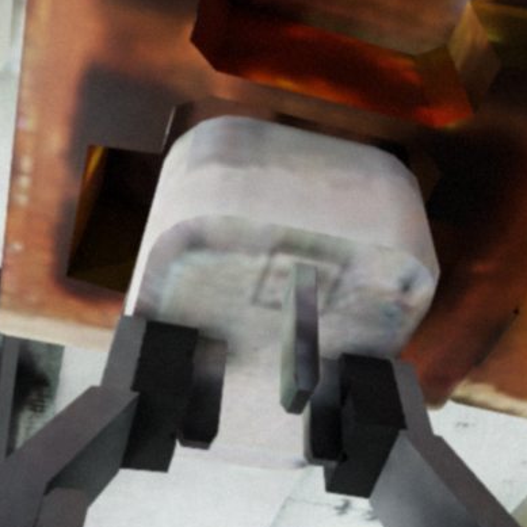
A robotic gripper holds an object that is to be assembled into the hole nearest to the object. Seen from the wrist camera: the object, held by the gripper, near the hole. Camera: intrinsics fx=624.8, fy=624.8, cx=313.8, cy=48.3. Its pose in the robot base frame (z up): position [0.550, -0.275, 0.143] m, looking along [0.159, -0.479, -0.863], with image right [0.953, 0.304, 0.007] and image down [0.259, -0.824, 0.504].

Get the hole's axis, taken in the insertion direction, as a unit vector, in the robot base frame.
[0.00, 0.00, -1.00]
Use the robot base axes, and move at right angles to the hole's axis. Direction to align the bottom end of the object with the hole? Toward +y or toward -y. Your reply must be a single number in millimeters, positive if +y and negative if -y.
-3.3
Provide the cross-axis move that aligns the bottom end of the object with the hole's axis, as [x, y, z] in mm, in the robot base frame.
[1.1, -3.3, 0.0]
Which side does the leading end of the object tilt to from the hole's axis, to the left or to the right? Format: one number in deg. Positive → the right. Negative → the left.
-1
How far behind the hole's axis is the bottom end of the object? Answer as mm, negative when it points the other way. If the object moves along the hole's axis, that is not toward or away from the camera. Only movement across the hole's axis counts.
-3.4
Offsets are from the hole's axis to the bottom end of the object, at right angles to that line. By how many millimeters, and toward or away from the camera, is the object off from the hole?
3.4 mm toward the camera.
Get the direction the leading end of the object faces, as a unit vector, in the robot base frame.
[-0.02, -0.01, -1.00]
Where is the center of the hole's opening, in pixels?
[266, 255]
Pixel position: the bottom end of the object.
[264, 249]
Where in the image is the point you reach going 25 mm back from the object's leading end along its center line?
[259, 344]
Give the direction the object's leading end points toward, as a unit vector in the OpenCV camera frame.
[-0.02, -0.50, 0.86]
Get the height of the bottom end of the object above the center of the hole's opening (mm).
1.2
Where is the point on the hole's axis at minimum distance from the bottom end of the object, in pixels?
[265, 259]
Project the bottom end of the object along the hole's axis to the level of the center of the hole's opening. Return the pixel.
[265, 245]
